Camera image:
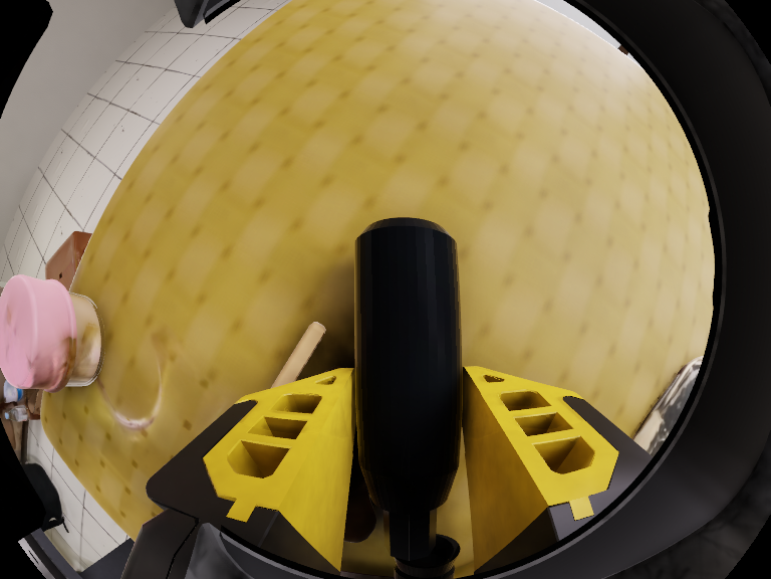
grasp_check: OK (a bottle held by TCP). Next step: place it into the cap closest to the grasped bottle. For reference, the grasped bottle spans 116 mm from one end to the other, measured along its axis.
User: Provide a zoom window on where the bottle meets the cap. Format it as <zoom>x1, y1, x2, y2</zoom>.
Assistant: <zoom>310, 299, 590, 579</zoom>
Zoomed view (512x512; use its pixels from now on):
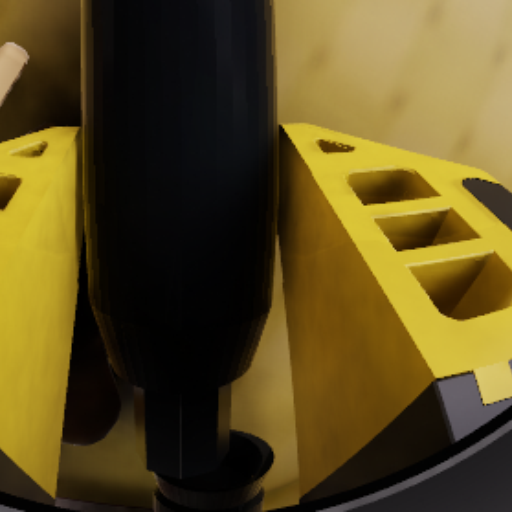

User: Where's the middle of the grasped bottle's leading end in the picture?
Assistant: (182, 451)

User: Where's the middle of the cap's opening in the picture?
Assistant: (212, 458)

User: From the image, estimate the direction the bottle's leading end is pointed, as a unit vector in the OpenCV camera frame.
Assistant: [0.02, 0.99, -0.15]

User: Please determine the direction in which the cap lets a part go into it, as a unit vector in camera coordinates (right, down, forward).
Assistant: [0.00, 0.99, -0.15]

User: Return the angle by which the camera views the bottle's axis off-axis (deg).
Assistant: 51

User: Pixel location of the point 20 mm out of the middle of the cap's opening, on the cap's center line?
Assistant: (217, 387)

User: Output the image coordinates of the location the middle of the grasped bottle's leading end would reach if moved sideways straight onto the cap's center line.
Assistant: (213, 444)

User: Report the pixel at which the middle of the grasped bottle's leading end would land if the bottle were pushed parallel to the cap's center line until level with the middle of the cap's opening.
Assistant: (181, 466)

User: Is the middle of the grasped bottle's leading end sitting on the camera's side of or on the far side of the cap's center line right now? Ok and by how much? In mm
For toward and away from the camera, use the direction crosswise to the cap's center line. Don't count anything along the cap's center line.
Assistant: 3 mm to the camera's side

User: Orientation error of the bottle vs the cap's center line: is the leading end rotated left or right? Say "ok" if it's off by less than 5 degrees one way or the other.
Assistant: ok

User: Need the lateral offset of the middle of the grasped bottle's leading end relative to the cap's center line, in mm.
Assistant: 7
